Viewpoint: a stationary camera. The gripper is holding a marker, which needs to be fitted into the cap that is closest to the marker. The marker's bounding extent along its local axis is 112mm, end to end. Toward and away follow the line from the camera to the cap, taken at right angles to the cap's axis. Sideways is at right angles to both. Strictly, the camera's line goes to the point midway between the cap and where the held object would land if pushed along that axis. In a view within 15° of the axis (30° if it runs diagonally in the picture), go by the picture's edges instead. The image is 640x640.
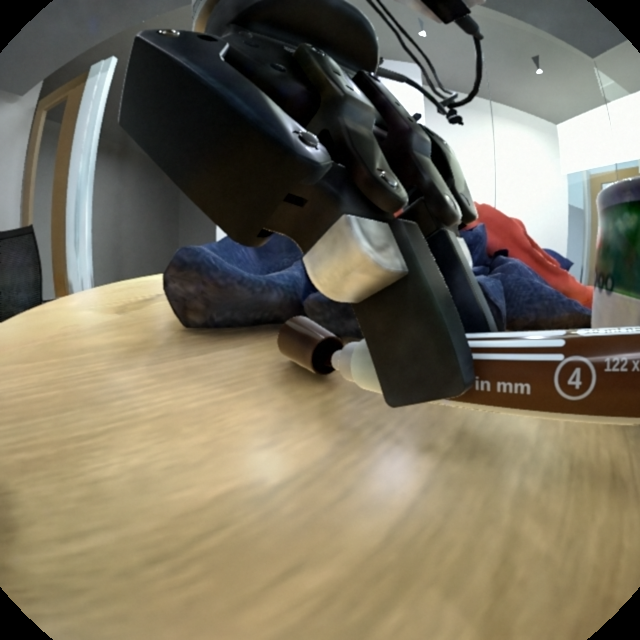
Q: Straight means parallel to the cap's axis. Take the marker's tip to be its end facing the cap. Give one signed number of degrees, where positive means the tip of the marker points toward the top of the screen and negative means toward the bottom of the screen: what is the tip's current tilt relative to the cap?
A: -15
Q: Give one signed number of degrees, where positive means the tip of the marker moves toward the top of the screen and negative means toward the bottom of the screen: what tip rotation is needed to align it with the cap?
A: 15
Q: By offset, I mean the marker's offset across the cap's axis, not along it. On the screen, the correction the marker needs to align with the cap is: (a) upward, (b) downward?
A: (a) upward
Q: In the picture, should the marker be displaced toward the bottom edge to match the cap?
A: No
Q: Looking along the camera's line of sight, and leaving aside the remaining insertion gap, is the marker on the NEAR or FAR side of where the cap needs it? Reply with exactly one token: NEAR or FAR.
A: NEAR
